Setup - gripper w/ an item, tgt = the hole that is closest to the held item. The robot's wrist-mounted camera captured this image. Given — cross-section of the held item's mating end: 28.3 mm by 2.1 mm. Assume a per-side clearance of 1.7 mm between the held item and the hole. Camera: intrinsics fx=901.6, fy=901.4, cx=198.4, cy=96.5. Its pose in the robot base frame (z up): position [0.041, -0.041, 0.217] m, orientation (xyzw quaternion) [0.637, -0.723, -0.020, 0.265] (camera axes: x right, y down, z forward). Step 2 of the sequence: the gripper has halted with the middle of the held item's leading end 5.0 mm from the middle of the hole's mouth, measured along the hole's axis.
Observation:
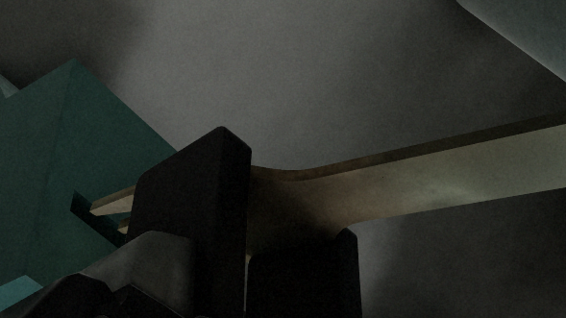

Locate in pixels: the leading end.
(135, 235)

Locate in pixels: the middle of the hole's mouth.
(124, 241)

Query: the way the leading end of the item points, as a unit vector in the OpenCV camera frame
[-0.69, 0.23, 0.69]

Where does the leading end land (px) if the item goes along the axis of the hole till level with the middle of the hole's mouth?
(116, 244)

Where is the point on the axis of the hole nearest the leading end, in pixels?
(142, 232)

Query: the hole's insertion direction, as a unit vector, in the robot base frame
[-0.53, 0.67, -0.52]

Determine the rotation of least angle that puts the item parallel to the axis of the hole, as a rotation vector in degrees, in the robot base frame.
[15, 9, -4]

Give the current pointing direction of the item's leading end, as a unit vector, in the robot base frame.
[-0.46, 0.47, -0.75]

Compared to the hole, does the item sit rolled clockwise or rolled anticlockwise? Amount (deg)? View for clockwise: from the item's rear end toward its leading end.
2° anticlockwise

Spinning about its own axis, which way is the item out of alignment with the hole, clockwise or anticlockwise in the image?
It's out anticlockwise.

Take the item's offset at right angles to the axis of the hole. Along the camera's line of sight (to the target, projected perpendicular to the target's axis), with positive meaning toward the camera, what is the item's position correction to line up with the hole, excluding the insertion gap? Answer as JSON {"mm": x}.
{"mm": -2.8}

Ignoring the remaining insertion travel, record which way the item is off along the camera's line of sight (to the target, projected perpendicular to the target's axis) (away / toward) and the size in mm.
Toward, 2.8 mm

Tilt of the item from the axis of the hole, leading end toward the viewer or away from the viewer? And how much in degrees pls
16° away

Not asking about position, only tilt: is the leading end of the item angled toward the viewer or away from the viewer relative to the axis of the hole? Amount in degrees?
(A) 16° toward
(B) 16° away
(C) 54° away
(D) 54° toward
B

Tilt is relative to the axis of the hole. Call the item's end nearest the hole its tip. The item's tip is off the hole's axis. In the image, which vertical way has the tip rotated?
Up
